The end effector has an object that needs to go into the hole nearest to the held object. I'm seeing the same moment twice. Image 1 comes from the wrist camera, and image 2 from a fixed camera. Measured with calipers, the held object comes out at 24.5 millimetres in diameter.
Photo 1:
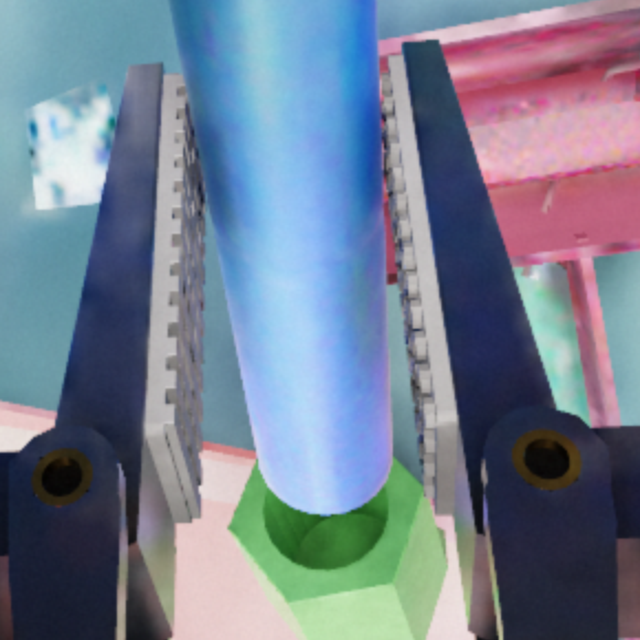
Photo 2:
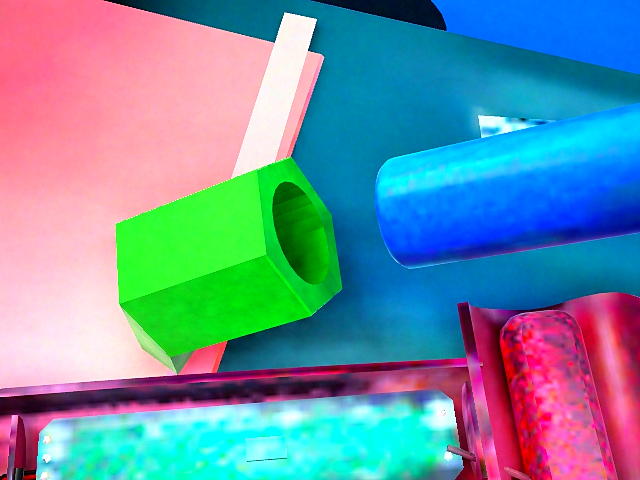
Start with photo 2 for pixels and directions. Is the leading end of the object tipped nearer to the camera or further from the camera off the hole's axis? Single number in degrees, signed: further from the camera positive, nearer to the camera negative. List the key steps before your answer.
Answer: Leading end at [393, 215]
30 mm back along its center line: [528, 189]
If it were straight, that would be at [524, 171]
The difference has a component of 0.8 px nearer to the camera
At about 0.92 px/mm, that's 0.8 / 0.92 = 0.9 mm
Its tail end leans asin(0.9 / 30) = 2° that way, so its leading end points further from the camera
Answer: 2
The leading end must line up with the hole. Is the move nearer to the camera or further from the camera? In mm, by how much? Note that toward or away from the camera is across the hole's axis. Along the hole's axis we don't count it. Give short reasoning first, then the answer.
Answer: Photo 2: leading end at [393, 215], hole at [301, 232]
Photo 1: leading end at [325, 457], hole at [325, 507]
Let g be the gap along the axis, d the offset away from photo 2's camera, and s the offset downward in photo 2
s ≈ 2.9 mm
In photo 2 it looks 20.5 mm out along the axis: 0.9 g + 0.43 d = 20.5
In photo 1 it looks 8.0 mm out along the axis: 0.44 g + 0.88 d + 0.19 s = 8.0
Solving: g = 24.6 mm, d = -3.8 mm
Answer: 3.8 mm further
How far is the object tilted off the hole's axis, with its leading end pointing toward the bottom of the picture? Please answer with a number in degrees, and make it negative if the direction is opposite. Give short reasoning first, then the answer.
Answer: Leading end at [393, 215]
30 mm back along its center line: [528, 189]
If it were straight, that would be at [524, 171]
The difference has a component of 18.4 px toward the bottom of the picture
At about 4.86 px/mm, that's 18.4 / 4.86 = 3.8 mm
Its tail end leans asin(3.8 / 30) = 7° that way, so its leading end points toward the top of the picture
Answer: -7
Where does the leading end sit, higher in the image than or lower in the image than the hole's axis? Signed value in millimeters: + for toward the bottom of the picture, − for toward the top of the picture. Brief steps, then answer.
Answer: Leading end at [393, 215], hole at [301, 232]
Gap along the axis ≈ 24.5 mm
Pushed straight in, it lands at [299, 246]
Its miss has a component of 12.4 px toward the bottom of the picture
Scale that way ≈ 4.26 px/mm
Offset = 12.4 / 4.26 = 2.9 mm
Answer: 2.9
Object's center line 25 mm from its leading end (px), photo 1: [316, 384]
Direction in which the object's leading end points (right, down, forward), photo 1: [0.15, 0.70, 0.70]
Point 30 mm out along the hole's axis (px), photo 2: [417, 193]
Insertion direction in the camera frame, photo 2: [-0.86, 0.29, 0.42]
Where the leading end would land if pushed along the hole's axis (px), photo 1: [347, 513]
